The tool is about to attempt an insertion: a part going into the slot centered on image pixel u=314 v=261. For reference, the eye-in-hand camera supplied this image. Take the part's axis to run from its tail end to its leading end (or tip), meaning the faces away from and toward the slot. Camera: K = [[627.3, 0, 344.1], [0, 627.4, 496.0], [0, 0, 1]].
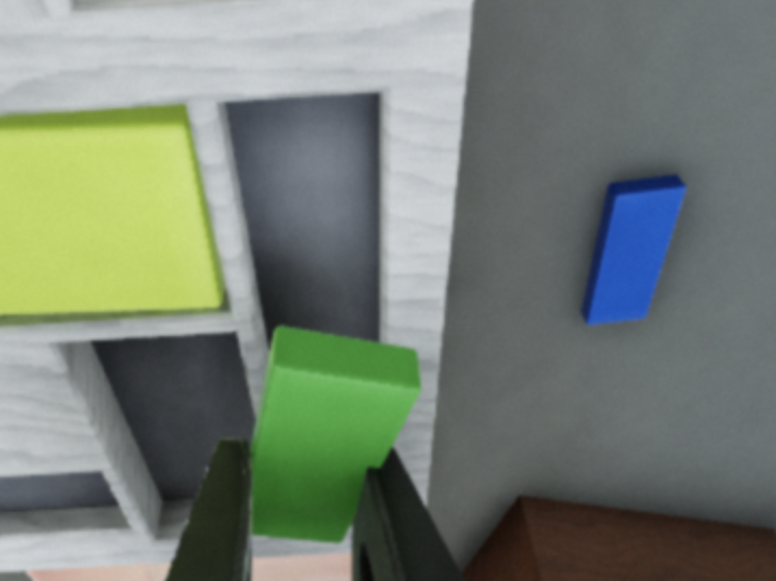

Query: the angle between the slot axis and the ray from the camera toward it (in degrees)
31
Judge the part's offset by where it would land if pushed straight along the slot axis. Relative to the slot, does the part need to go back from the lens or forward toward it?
Forward toward the lens, 17.5 mm.
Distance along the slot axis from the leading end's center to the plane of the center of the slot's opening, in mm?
20.2 mm
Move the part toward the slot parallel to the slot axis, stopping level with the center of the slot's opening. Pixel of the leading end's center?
(314, 351)
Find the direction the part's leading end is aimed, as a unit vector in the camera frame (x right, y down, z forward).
[-0.02, -0.85, 0.53]
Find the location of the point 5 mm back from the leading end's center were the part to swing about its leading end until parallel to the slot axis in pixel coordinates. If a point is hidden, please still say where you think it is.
(315, 458)
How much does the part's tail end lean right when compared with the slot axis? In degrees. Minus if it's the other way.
-1
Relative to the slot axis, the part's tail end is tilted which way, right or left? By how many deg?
1 deg left
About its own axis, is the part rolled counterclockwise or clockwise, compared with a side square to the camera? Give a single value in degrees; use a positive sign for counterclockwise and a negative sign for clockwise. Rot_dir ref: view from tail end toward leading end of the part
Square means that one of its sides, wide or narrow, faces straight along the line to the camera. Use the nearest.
-12
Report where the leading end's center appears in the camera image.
(315, 434)
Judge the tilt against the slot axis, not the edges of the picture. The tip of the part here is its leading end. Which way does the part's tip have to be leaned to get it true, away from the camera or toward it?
Away
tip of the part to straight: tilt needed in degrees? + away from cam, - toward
+6°
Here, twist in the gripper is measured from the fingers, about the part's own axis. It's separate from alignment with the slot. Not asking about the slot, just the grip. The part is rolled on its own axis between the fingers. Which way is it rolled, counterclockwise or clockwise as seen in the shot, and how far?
Clockwise, 7°
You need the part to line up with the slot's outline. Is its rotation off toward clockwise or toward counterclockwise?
It's off toward clockwise.
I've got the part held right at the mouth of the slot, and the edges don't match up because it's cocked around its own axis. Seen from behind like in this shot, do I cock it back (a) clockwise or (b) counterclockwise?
b
